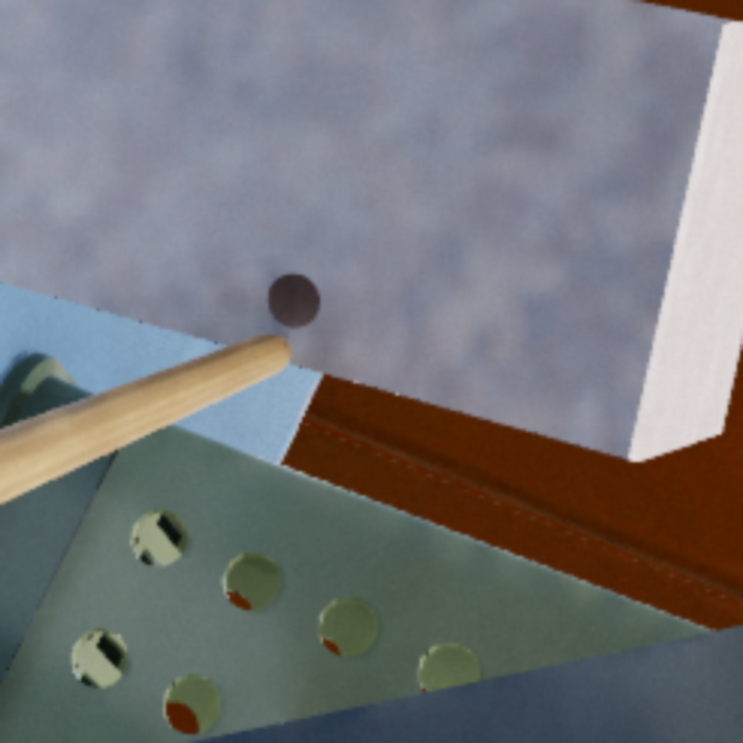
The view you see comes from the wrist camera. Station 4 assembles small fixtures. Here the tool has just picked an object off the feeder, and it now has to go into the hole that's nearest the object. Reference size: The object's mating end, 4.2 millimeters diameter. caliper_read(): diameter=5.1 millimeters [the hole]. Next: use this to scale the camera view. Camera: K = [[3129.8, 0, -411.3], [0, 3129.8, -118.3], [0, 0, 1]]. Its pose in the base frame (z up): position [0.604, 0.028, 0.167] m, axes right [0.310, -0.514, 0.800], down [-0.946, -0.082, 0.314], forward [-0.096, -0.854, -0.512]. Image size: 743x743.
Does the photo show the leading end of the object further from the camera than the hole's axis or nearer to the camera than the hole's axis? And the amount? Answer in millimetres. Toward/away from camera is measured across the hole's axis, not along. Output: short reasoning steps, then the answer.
Leading end at (278, 350), hole at (293, 300)
Gap along the axis ≈ 1.2 mm
Pushed straight in, it lands at (282, 349)
Its miss has a component of 18.7 px further from the camera
Scale that way ≈ 10.22 px/mm
Offset = 18.7 / 10.22 = 1.8 mm
Answer: Further, 1.8 mm
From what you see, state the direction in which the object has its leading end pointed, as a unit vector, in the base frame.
[0.07, -1.00, -0.04]
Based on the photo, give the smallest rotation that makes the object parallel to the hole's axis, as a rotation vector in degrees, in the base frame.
[-2, 0, -4]
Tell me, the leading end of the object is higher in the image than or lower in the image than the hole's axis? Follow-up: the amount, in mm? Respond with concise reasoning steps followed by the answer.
Leading end at (278, 350), hole at (293, 300)
Gap along the axis ≈ 1.2 mm
Pushed straight in, it lands at (282, 349)
Its miss has a component of 47.1 px toward the bottom of the picture
Scale that way ≈ 10.72 px/mm
Offset = 47.1 / 10.72 = 4.4 mm
Answer: Lower, 4.4 mm
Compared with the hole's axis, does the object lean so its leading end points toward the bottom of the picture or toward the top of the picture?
Up
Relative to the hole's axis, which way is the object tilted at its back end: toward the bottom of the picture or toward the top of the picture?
Down
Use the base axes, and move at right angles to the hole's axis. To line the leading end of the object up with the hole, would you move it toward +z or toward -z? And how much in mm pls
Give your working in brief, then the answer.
Move toward the bottom of the picture ≈ -4.4 mm, along [-0.87, 0.00, 0.49]
Move further from the camera ≈ -1.8 mm, along [-0.49, 0.00, -0.87]
z: -4.4 × 0.49 + -1.8 × -0.87 = -0.6 mm
Answer: -z, 0.6 mm
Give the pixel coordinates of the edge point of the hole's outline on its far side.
(267, 303)
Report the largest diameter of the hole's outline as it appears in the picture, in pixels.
55 px
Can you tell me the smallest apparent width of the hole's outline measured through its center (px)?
52 px
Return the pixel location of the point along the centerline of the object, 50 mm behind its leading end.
(83, 430)
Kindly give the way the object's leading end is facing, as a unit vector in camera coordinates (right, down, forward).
[0.50, 0.00, 0.86]
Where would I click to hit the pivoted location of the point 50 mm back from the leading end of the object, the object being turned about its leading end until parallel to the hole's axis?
(75, 378)
